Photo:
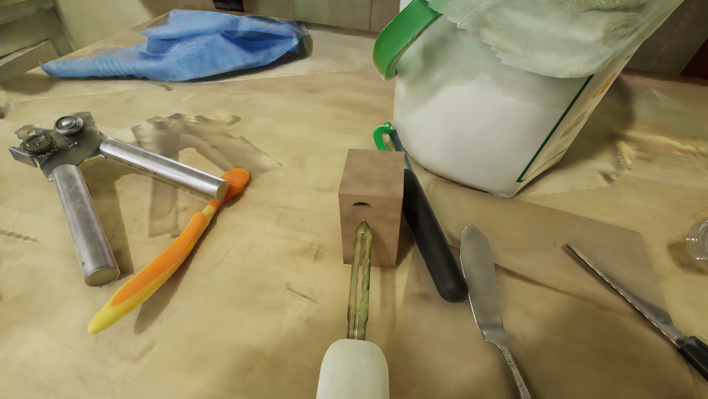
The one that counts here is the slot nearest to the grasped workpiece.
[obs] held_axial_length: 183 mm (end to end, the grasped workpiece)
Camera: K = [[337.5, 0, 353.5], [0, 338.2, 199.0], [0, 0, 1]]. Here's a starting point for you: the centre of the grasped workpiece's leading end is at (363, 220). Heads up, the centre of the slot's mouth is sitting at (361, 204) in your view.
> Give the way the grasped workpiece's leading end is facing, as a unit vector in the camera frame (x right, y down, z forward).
[0.08, -0.74, 0.67]

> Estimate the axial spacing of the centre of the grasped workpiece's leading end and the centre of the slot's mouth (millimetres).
8.3

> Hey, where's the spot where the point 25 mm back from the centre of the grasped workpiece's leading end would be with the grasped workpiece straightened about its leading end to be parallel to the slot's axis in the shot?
(358, 255)

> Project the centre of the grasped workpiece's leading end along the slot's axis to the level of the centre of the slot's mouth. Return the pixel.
(365, 210)

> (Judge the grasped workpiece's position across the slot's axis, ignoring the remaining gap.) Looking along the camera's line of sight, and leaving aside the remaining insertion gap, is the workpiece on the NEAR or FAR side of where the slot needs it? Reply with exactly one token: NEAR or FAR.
FAR

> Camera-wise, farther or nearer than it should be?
Farther

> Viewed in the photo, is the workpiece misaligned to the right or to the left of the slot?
Right

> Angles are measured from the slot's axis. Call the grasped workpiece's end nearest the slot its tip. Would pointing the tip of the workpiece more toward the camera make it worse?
Yes

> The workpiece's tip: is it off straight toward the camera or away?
Toward, by 4°.

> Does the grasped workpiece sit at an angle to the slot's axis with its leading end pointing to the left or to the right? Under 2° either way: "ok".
left

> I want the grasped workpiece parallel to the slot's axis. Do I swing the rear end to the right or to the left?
left
